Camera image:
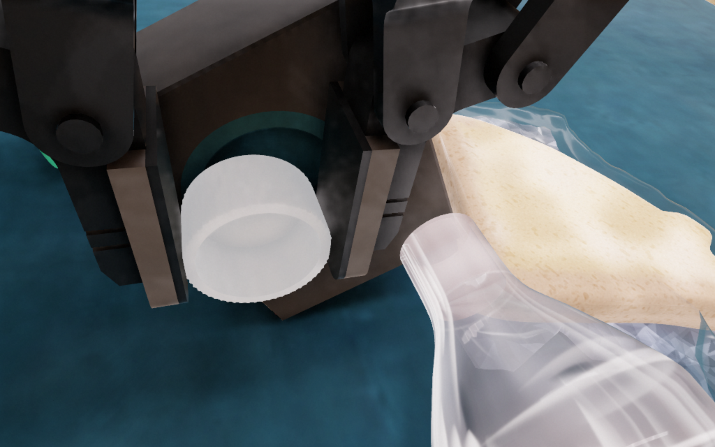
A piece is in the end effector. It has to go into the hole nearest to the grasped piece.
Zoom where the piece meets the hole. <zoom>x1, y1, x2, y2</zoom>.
<zoom>100, 0, 450, 350</zoom>
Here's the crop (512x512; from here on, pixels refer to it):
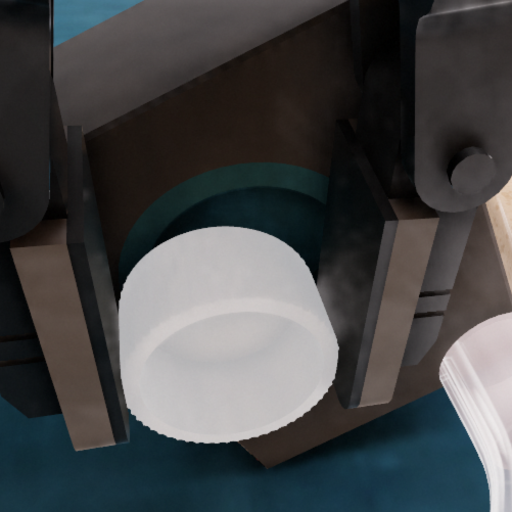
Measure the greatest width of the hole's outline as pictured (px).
208 px
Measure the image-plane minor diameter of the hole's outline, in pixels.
155 px
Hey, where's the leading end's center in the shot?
(219,297)
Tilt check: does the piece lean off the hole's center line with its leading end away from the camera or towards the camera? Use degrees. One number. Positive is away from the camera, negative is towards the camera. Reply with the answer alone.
1
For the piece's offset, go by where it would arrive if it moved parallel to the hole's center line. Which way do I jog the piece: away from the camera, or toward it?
toward
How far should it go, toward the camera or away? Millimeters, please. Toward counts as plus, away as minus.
+1.6 mm
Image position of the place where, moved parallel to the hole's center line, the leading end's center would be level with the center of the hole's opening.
(217,288)
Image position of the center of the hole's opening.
(254,273)
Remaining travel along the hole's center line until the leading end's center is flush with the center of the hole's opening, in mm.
2.3 mm
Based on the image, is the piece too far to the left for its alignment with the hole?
Yes
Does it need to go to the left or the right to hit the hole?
right
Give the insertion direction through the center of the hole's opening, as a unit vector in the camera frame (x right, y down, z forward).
[-0.29, -0.70, 0.65]
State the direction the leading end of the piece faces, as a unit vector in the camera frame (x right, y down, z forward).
[-0.28, -0.70, 0.66]
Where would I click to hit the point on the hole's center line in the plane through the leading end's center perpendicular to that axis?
(256,282)
